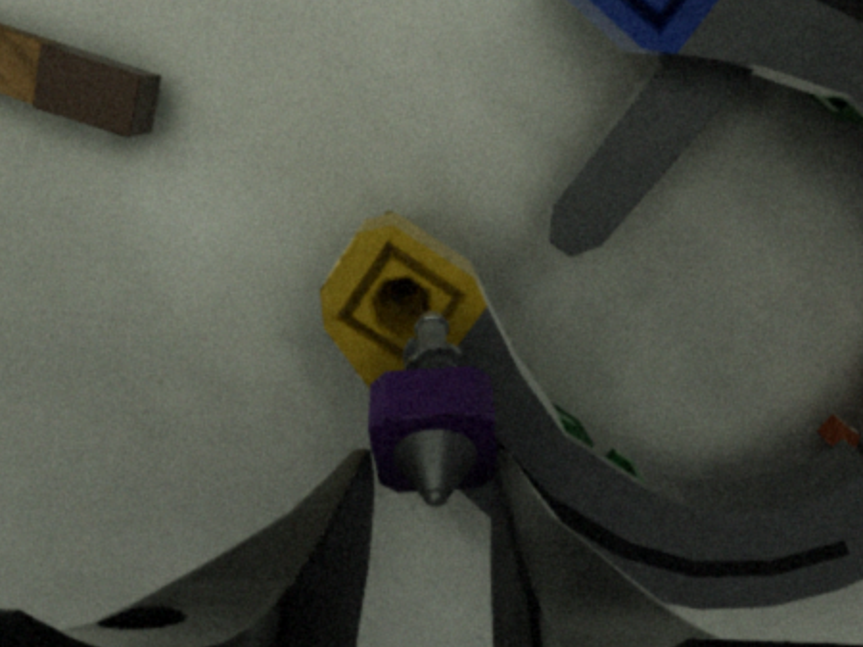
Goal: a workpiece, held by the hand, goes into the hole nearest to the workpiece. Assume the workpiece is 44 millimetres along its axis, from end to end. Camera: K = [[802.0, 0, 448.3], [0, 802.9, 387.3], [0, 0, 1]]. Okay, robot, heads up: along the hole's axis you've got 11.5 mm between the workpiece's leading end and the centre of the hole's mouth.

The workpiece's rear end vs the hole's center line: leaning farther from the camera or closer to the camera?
Farther
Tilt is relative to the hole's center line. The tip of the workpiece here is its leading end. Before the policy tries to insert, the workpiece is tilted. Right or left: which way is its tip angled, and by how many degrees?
Left, 3 degrees
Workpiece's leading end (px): (431, 319)
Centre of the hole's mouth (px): (401, 307)
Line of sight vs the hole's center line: 16°
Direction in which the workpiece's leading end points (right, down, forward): [-0.03, -0.74, 0.67]
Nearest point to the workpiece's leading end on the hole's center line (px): (400, 322)
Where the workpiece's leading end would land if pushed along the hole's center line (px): (431, 304)
